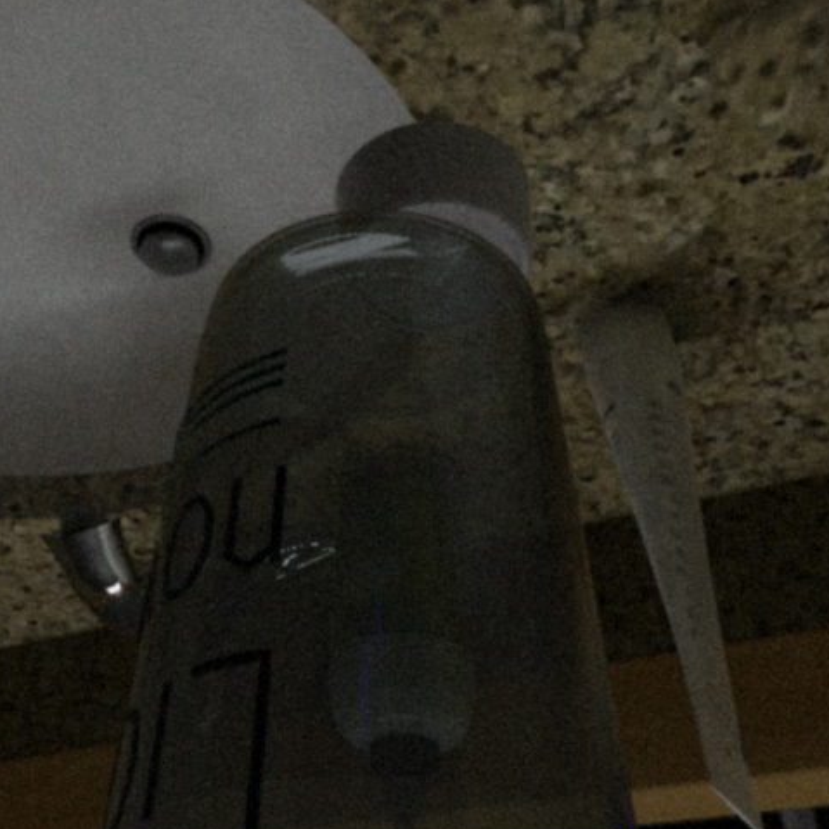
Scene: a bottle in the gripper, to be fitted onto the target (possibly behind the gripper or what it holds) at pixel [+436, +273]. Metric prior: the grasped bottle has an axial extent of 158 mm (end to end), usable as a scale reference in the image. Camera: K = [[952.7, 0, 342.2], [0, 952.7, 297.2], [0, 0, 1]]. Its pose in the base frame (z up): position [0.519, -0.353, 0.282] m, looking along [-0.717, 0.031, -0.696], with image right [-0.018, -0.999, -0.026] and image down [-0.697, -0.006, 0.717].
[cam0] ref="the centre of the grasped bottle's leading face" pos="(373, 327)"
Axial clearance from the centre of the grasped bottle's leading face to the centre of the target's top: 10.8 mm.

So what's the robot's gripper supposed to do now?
Move the bottle 11 mm right and 2 mm closer to the camera. Then push it straight on.
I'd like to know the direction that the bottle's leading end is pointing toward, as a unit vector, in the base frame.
[-0.01, 0.00, -1.00]
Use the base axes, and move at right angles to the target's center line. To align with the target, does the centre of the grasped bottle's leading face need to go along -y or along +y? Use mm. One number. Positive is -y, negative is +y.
+11
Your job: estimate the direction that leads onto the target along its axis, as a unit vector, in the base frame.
[0.00, 0.00, -1.00]
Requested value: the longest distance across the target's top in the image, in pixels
191
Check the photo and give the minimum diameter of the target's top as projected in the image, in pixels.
134
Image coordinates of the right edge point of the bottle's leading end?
(537, 323)
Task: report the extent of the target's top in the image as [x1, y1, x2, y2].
[343, 200, 533, 335]
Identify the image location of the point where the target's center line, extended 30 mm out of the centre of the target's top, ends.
(445, 410)
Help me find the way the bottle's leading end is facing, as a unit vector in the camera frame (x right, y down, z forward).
[0.03, -0.71, 0.70]
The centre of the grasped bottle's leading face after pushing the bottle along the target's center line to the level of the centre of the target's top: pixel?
(374, 282)
